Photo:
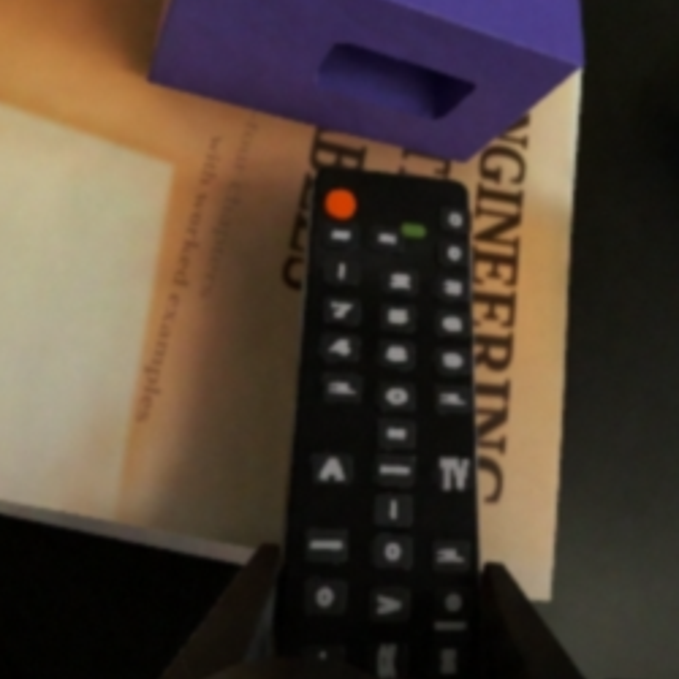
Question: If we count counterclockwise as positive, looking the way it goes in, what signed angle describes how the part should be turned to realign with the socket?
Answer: -12°
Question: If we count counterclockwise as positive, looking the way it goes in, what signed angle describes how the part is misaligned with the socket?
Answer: 12°
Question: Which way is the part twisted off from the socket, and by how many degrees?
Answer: Counterclockwise, 12°
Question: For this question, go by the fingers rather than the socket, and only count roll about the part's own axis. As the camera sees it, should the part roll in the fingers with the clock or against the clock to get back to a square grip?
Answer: against the clock
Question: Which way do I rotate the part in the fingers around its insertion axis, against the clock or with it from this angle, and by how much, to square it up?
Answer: Against the clock, 7°
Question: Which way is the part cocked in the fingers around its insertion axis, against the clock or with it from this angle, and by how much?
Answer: With the clock, 7°
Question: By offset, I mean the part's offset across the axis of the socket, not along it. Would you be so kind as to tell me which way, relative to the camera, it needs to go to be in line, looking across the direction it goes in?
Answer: Toward the camera
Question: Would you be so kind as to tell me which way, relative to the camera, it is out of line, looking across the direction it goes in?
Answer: Away from the camera
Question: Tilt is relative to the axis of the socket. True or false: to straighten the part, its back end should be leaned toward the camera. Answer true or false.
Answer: true
